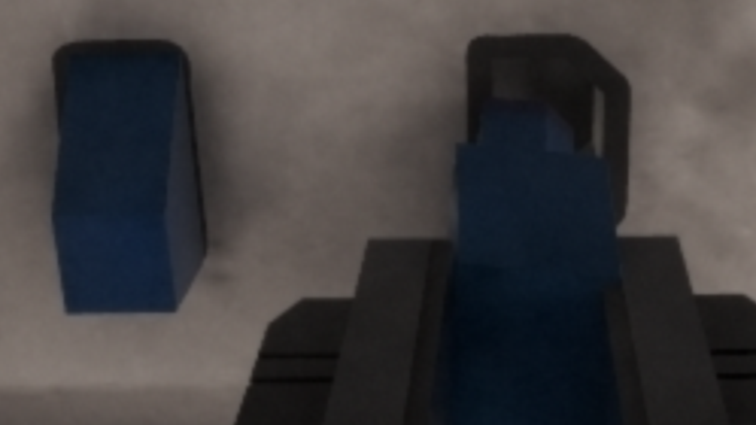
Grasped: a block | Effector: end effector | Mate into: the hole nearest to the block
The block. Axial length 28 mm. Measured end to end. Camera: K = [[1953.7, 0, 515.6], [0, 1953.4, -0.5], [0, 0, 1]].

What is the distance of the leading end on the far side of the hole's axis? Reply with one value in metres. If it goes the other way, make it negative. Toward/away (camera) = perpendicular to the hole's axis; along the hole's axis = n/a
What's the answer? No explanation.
0.002
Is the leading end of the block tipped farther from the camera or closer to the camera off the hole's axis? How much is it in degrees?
farther, 0.5 degrees
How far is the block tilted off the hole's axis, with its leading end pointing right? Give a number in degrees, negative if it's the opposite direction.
1.4
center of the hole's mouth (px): [548, 150]
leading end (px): [520, 185]
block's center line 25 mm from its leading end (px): [523, 361]
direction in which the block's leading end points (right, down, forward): [-0.01, -0.46, 0.89]
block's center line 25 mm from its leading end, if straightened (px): [531, 363]
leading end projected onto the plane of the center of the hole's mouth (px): [519, 169]
